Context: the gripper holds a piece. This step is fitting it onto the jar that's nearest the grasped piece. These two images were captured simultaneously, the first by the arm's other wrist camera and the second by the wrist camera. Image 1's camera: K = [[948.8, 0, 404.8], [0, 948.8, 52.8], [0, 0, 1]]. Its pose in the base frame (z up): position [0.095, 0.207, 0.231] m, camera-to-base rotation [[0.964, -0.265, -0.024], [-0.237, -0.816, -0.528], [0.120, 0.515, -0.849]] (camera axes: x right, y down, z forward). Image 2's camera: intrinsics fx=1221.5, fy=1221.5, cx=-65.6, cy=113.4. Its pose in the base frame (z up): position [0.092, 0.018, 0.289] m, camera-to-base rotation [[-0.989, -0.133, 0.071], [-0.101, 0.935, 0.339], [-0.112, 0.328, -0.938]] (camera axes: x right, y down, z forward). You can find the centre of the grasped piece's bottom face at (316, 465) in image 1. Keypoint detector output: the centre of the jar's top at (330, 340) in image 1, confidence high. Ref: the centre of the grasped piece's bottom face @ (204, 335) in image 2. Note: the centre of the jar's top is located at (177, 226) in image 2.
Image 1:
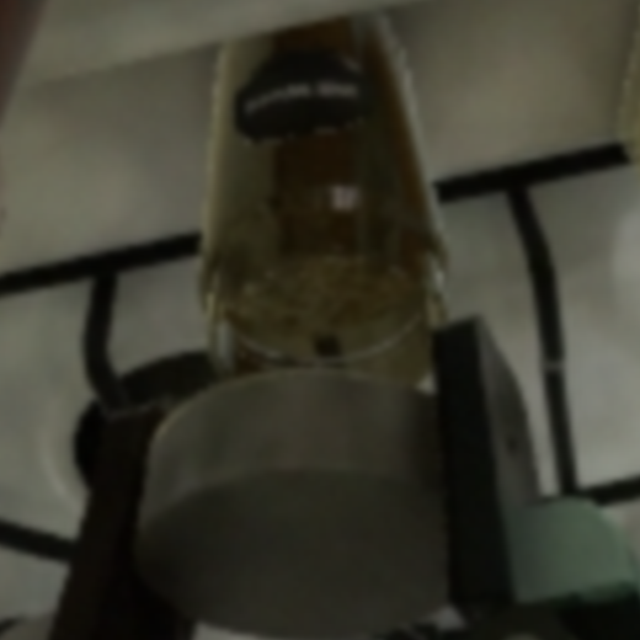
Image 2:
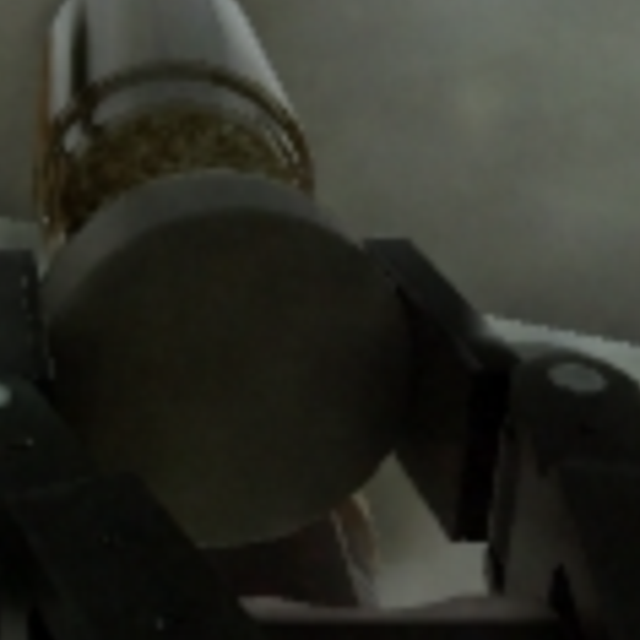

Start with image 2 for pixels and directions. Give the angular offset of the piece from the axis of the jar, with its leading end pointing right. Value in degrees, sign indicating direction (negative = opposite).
-7
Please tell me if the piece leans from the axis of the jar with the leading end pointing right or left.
left
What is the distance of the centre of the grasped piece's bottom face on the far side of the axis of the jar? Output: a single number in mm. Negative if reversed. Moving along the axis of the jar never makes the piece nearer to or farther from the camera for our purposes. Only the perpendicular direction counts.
4.2
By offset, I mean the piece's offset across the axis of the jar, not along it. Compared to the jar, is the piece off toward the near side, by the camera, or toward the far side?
Toward the far side, 4.2 mm.
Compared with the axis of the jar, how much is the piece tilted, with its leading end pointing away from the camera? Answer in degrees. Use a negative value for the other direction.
2
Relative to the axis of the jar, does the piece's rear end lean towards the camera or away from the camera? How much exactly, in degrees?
towards, 2°
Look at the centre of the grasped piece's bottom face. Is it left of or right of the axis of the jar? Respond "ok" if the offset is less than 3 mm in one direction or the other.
ok
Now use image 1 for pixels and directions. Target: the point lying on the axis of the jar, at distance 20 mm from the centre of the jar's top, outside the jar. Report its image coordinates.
(337, 447)
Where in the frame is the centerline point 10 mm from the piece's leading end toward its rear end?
(313, 538)
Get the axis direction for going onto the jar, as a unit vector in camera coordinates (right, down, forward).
[-0.12, -0.51, 0.85]
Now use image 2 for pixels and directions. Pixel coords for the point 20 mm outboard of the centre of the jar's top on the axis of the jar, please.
(188, 290)
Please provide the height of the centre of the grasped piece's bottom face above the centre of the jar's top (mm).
24.8 mm
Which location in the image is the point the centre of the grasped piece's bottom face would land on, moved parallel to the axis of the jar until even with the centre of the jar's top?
(188, 251)
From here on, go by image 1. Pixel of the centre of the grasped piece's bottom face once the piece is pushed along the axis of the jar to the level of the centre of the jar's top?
(310, 328)
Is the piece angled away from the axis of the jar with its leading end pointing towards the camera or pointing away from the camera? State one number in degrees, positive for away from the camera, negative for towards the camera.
-5
